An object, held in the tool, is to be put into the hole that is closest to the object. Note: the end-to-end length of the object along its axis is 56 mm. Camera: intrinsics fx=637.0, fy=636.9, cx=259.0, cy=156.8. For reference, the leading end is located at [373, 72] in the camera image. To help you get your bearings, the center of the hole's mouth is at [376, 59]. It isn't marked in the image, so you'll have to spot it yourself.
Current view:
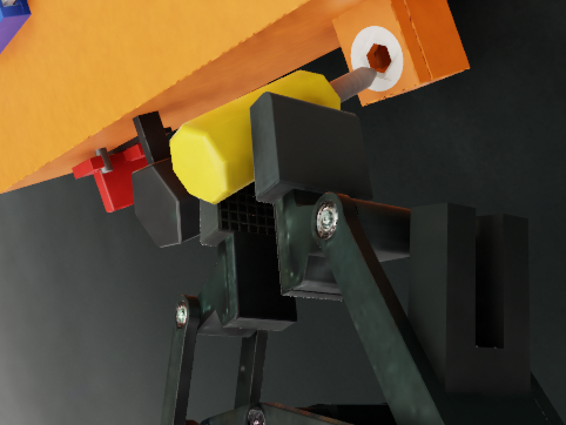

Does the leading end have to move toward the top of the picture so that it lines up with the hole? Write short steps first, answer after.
Leading end at [373, 72], hole at [376, 59]
Gap along the axis ≈ 2.0 mm
Pushed straight in, it lands at [378, 71]
Its miss has a component of 12.0 px toward the bottom of the picture
Scale that way ≈ 4.37 px/mm
Offset = 12.0 / 4.37 = 2.7 mm
Answer: Yes
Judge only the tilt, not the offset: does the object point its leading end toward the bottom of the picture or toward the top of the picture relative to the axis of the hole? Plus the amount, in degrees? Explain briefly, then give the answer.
Leading end at [373, 72]
50 mm back along its center line: [219, 153]
If it were straight, that would be at [197, 121]
The difference has a component of 36.8 px toward the bottom of the picture
At about 5.61 px/mm, that's 36.8 / 5.61 = 6.6 mm
Its tail end leans asin(6.6 / 50) = 8° that way, so its leading end points toward the top of the picture
Answer: Up, 8°
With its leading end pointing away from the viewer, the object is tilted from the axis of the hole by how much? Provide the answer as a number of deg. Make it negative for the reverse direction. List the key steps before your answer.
Leading end at [373, 72]
50 mm back along its center line: [219, 153]
If it were straight, that would be at [197, 121]
The difference has a component of 10.5 px toward the viewer
At about 3.2 px/mm, that's 10.5 / 3.2 = 3.3 mm
Its tail end leans asin(3.3 / 50) = 4° that way, so its leading end points away from the viewer
Answer: 4
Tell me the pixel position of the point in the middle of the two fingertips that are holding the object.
[272, 140]
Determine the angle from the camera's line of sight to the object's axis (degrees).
37°
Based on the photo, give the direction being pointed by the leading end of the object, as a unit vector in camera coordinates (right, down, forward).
[0.66, -0.37, 0.65]
